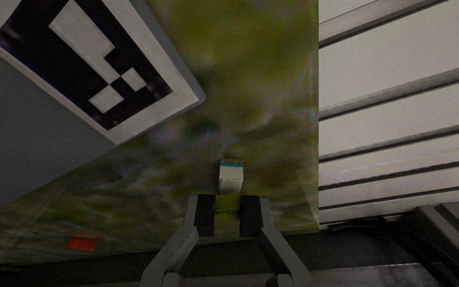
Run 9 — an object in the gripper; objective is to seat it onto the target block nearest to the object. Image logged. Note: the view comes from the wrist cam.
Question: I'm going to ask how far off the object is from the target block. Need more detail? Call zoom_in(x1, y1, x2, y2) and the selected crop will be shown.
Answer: zoom_in(190, 160, 290, 260)
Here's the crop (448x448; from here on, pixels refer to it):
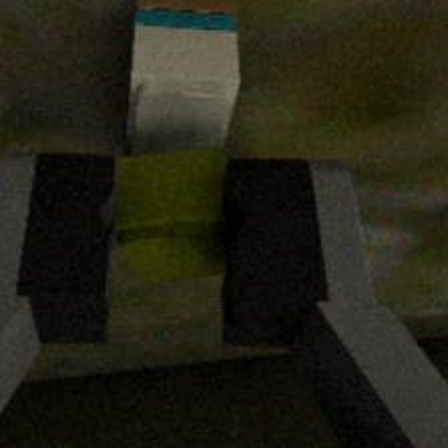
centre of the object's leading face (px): (178, 178)
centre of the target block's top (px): (177, 136)
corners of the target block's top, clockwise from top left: (136, 91), (232, 97), (212, 176), (128, 170)
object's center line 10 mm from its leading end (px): (178, 248)
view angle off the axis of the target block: 58°
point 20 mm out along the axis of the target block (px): (175, 271)
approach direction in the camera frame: [0.01, -0.66, 0.75]
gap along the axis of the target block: 0.0070 m
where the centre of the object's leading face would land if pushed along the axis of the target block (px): (178, 135)
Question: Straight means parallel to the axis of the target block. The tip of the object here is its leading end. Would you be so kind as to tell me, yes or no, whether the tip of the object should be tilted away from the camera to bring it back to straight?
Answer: Yes
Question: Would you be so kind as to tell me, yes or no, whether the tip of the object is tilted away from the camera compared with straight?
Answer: No
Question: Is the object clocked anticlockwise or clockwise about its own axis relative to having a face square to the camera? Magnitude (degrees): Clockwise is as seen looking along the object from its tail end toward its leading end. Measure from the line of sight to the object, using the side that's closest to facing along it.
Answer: anticlockwise, 14°
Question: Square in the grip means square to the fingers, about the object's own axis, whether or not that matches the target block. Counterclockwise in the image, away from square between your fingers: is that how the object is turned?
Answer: Yes
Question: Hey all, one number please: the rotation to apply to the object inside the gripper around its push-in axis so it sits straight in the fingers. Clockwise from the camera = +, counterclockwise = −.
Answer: 17°
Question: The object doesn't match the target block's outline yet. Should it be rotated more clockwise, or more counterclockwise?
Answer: It should be rotated more clockwise.
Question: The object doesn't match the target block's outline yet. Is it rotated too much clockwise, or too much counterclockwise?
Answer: It's rotated too much counterclockwise.
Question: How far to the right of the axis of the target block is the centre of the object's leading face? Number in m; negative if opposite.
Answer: 0.0002
